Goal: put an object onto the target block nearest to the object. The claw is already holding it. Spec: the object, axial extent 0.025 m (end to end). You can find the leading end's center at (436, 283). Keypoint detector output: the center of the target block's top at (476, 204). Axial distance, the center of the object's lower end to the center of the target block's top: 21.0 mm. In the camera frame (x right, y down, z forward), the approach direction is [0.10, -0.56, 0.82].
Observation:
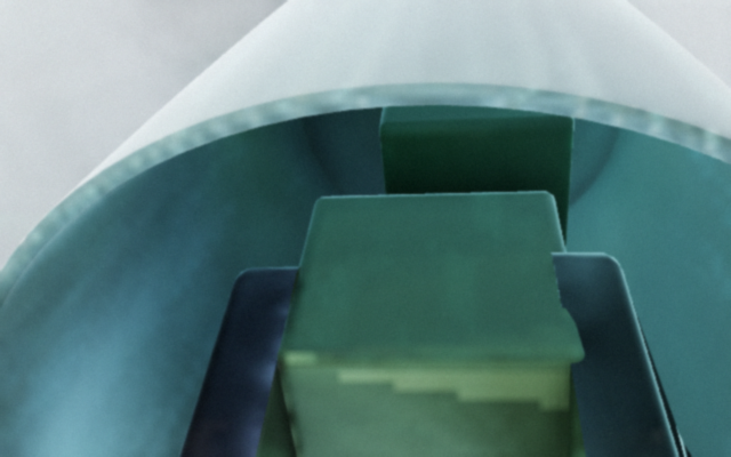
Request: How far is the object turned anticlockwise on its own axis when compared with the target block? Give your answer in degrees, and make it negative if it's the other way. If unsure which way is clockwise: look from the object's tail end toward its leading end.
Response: 0
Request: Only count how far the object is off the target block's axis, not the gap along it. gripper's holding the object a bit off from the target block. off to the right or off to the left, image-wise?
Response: to the left
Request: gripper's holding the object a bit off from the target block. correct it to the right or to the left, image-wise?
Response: to the right
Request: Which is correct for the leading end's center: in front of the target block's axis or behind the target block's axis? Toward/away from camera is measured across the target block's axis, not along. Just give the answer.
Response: in front
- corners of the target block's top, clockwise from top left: (377, 125), (576, 117), (566, 276), (391, 278)
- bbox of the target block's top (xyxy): [377, 117, 576, 278]
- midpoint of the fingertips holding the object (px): (432, 335)
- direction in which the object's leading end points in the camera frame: [0.09, -0.57, 0.82]
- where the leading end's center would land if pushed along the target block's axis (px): (439, 187)
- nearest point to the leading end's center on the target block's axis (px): (479, 302)
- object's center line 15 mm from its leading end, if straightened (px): (432, 376)
